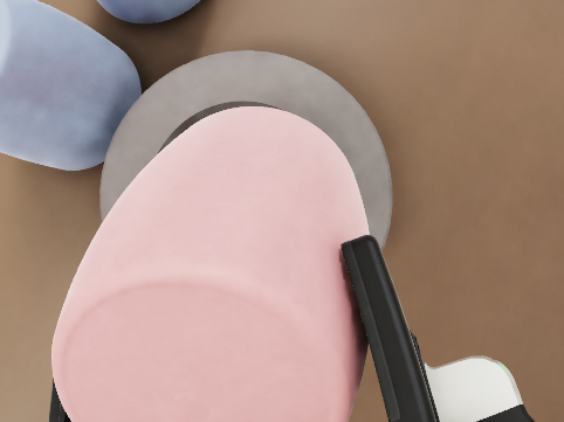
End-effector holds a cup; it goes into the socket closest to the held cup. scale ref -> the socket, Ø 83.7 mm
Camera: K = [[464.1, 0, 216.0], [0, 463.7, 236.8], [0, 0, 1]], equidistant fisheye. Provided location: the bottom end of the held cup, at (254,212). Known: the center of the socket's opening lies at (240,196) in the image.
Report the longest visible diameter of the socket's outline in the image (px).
191 px

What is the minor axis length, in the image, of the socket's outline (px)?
189 px

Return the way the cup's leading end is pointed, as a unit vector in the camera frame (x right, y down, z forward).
[0.17, -0.36, 0.92]

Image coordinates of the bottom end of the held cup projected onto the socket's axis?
(230,193)

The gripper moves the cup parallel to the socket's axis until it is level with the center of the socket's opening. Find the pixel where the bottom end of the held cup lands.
(260,212)

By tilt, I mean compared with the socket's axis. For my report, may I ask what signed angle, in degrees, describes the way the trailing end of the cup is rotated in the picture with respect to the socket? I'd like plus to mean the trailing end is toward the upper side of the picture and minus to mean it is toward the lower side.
-18.1°

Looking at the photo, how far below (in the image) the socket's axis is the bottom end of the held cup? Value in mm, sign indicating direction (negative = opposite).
7

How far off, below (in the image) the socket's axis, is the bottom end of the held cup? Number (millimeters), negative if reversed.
7

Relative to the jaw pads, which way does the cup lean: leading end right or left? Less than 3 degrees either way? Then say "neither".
neither
